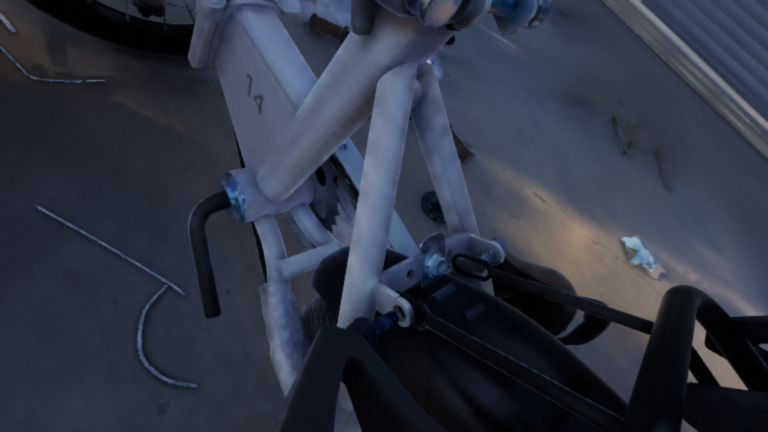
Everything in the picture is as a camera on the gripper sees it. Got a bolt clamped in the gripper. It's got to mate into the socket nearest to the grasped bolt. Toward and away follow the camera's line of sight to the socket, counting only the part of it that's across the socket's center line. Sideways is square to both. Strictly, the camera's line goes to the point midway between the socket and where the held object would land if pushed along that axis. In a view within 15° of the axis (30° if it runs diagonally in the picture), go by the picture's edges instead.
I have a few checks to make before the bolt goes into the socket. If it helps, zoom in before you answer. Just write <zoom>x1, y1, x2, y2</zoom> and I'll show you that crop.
<zoom>340, 290, 440, 390</zoom>
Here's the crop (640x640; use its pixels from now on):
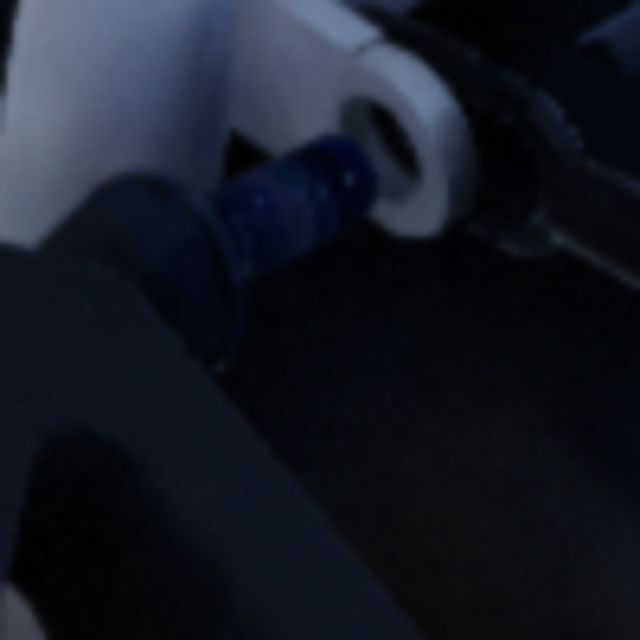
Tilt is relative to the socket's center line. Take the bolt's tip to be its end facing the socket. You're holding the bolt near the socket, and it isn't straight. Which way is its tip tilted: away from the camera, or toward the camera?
away
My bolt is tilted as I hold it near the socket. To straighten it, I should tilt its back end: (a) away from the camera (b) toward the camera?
a
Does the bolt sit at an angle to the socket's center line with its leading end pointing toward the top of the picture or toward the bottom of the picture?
down
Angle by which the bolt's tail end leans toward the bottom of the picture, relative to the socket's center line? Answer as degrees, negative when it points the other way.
-3
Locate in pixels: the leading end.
(339, 177)
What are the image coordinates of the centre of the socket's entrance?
(379, 149)
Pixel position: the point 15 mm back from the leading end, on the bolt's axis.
(186, 260)
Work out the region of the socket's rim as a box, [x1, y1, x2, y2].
[339, 96, 420, 202]
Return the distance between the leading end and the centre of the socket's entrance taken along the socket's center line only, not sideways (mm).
3.4 mm
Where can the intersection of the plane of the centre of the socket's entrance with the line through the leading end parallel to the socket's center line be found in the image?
(378, 151)
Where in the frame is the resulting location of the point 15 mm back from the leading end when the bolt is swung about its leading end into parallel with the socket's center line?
(154, 299)
